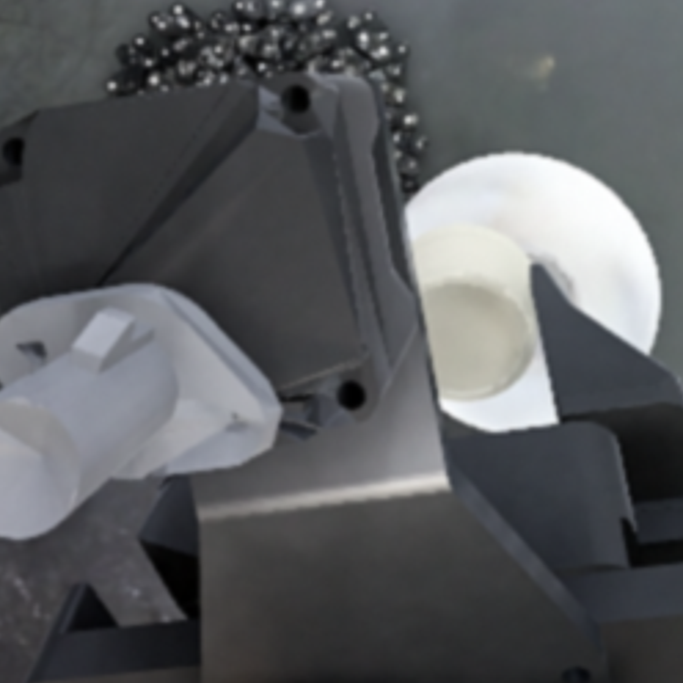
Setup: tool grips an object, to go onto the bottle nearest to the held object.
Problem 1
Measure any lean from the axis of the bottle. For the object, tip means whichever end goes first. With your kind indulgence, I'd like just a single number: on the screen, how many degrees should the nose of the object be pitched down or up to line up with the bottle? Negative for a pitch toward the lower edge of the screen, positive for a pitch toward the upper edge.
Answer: -22.4°
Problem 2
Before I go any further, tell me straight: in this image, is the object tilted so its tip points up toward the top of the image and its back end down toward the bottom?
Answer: Yes
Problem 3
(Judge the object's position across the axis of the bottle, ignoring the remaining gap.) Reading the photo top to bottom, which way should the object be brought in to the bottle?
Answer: Toward the bottom
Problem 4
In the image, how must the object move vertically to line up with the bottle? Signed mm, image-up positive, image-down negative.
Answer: -5.4 mm
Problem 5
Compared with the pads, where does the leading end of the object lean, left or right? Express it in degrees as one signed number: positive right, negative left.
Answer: 0.1
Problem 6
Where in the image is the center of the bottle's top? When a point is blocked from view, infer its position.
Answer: (525, 305)
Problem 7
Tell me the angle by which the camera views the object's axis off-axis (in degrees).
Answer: 28.8
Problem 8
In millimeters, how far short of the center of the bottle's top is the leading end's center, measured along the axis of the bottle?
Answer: Hard to tell when looking along the axis: about 6 to 29 mm. A look from the side would settle it.
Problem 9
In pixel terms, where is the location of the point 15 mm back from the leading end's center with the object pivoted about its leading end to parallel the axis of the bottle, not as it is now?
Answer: (462, 296)
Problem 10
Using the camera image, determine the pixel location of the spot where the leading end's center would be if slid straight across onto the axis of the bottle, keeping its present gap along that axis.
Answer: (527, 310)
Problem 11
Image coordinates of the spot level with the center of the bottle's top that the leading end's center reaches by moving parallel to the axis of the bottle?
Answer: (466, 285)
